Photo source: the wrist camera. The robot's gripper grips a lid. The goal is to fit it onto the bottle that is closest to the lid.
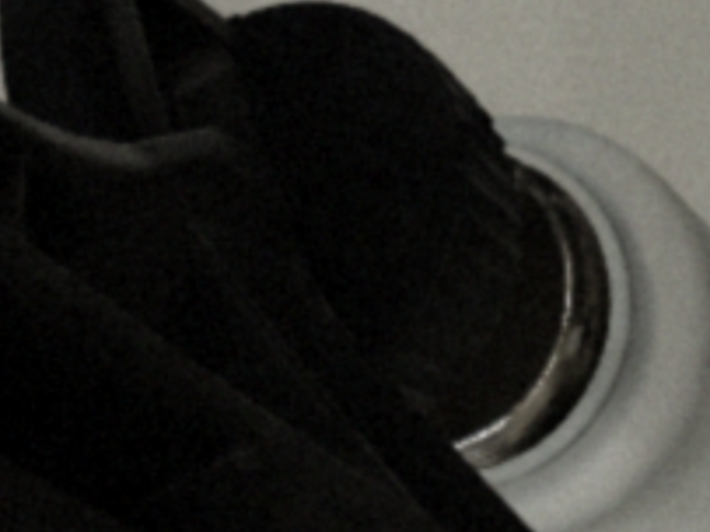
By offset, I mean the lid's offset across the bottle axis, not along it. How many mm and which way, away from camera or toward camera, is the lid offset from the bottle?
4.0 mm away from the camera.

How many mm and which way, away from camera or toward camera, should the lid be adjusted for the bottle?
4.0 mm toward the camera.

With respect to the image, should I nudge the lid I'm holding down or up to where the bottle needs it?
down

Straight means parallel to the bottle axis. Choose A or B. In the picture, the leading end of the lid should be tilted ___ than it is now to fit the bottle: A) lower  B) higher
B

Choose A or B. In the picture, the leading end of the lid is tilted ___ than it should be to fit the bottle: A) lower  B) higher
A

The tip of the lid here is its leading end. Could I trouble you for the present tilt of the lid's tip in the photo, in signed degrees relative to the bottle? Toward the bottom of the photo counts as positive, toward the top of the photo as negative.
+4°

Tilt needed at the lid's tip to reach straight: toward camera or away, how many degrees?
Away, 3°
